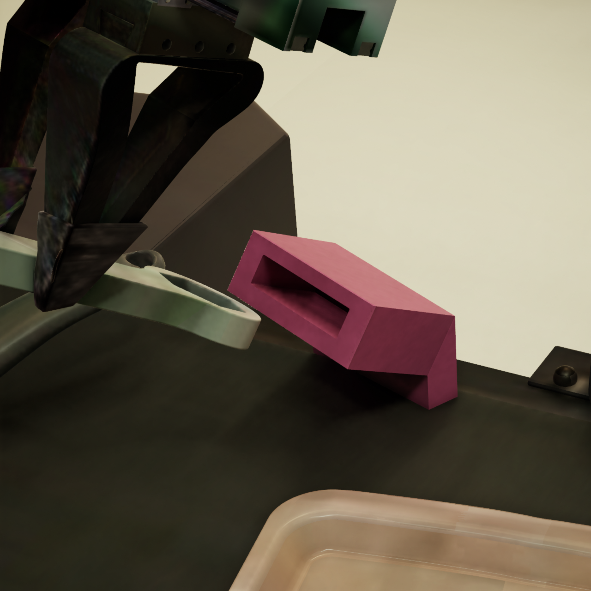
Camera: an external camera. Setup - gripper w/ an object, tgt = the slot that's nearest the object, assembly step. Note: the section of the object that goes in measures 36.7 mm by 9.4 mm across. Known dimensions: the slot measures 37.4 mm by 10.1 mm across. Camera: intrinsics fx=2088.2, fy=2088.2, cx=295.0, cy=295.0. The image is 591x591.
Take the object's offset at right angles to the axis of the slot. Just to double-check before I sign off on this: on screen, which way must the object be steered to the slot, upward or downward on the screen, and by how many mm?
Upward, 8.3 mm
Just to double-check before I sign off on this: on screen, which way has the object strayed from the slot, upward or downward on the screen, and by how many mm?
Downward, 8.3 mm
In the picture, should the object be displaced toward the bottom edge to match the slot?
No
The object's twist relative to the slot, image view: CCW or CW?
CCW
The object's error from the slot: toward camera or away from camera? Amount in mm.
Away from camera, 2.5 mm.
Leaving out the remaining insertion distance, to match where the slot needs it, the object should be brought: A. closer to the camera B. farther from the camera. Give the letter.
A
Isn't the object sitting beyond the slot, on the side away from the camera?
Yes
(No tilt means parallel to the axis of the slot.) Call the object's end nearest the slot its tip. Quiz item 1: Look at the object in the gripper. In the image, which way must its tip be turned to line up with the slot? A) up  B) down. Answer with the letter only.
A
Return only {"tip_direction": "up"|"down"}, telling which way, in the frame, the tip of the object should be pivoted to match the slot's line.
{"tip_direction": "up"}
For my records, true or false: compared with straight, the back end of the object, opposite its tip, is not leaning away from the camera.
True
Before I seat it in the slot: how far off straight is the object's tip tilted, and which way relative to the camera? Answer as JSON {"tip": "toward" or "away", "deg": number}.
{"tip": "away", "deg": 4}
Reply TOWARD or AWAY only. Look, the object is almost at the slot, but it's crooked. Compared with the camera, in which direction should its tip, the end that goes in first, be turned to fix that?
TOWARD
